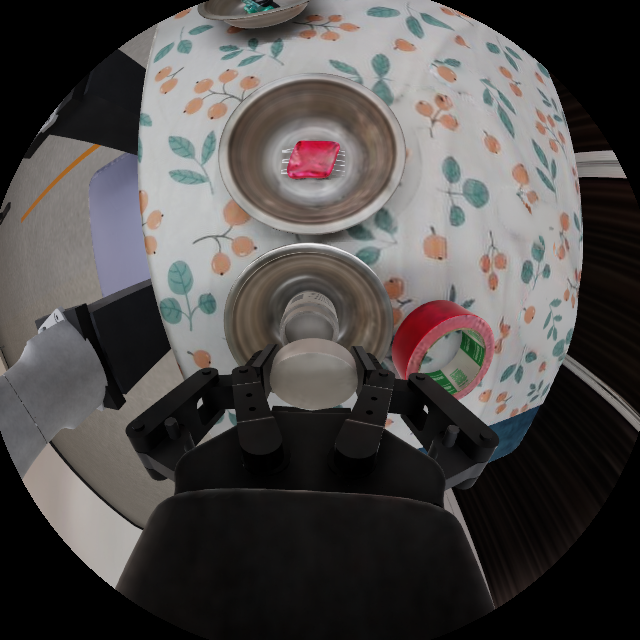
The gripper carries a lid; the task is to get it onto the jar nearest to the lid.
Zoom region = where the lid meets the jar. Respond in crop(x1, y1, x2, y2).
crop(250, 280, 400, 430)
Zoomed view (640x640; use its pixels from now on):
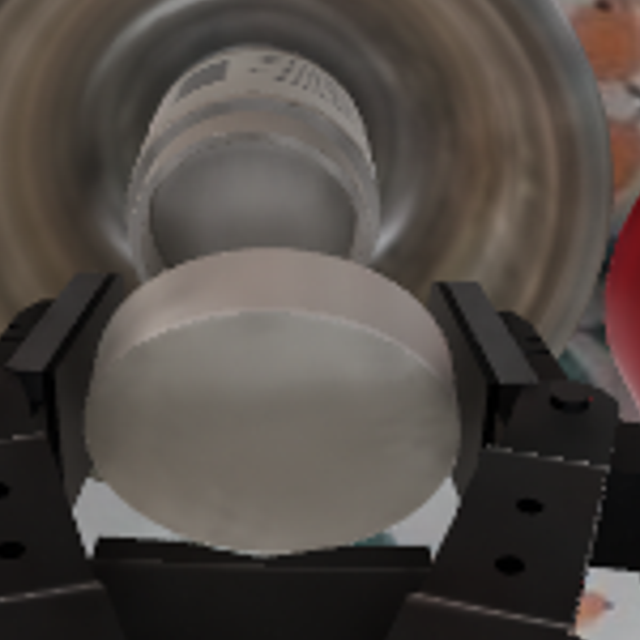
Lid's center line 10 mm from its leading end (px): (271, 438)
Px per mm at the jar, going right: 5.7
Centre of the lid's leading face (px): (273, 386)
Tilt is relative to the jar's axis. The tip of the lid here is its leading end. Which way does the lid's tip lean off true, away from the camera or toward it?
Toward
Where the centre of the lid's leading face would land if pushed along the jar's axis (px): (275, 264)
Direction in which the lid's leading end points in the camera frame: [0.01, -0.56, 0.83]
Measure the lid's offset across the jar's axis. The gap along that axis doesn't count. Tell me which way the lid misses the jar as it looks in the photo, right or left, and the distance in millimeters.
Right, 4.6 millimeters
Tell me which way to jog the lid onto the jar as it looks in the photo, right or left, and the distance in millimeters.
Left, 4.6 millimeters
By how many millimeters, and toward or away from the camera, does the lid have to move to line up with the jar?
3.3 mm toward the camera.
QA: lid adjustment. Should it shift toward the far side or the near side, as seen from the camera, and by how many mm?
Near side, 3.3 mm
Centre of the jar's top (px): (250, 245)
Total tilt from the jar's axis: 13°
